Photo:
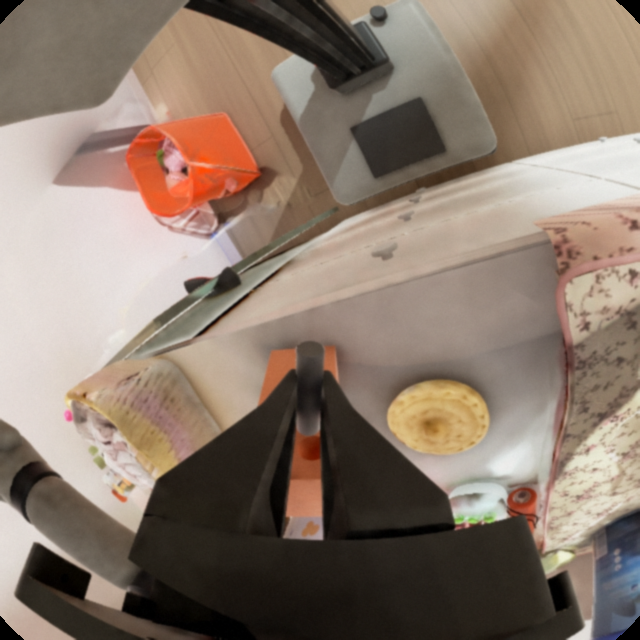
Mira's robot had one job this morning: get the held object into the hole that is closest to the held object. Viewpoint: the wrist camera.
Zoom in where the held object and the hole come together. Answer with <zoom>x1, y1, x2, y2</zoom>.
<zoom>230, 340, 400, 510</zoom>
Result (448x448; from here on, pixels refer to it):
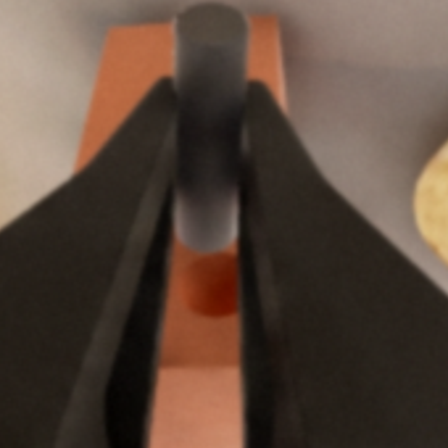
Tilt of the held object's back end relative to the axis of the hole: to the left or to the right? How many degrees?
9° right
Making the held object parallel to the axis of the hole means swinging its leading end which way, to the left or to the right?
right
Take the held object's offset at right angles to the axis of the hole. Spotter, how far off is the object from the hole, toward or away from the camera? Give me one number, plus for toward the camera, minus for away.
+4.1 mm
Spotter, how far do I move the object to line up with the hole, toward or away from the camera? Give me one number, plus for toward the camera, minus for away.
-4.1 mm
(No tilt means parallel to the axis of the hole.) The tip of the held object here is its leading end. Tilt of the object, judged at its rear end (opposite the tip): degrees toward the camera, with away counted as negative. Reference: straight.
3°
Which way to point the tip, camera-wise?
Toward the camera.
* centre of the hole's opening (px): [218, 284]
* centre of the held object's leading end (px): [206, 234]
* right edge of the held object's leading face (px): [236, 230]
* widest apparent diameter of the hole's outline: 82 px
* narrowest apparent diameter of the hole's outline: 64 px
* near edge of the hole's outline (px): [226, 316]
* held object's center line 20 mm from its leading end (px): [208, 152]
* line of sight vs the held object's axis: 38°
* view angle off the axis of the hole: 36°
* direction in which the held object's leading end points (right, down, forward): [-0.04, 0.86, 0.52]
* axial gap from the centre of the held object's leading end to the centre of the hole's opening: 20.3 mm
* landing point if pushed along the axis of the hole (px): [222, 301]
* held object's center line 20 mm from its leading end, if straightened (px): [187, 151]
